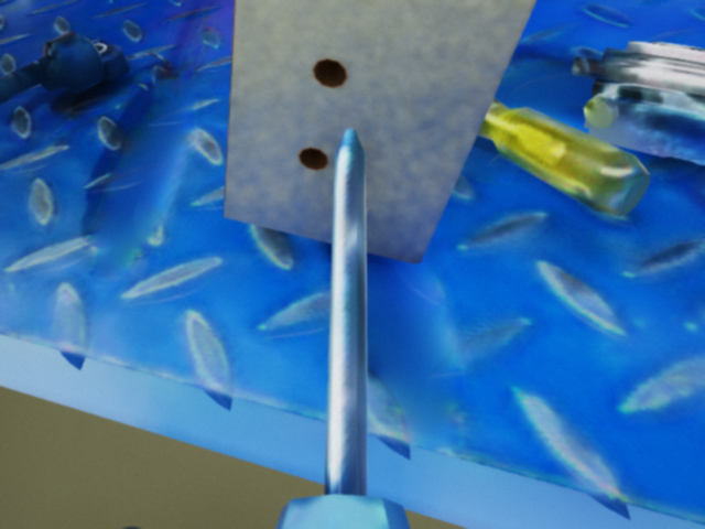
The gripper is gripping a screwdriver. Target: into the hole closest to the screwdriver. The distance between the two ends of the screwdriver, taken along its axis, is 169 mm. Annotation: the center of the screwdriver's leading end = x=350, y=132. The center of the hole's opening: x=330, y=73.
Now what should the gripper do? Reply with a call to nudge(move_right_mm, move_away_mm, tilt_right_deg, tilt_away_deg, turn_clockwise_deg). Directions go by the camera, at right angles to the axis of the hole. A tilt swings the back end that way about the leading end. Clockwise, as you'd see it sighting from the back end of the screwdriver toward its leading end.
nudge(-7.4, -0.2, -10, -7, 0)
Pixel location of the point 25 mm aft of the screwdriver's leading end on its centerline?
x=350, y=231
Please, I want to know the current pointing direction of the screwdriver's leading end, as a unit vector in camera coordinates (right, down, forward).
[0.00, -0.83, 0.55]
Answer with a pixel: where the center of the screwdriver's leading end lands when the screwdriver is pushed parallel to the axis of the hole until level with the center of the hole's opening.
x=362, y=84
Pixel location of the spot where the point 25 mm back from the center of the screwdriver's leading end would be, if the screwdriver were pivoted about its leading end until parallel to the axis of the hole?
x=329, y=215
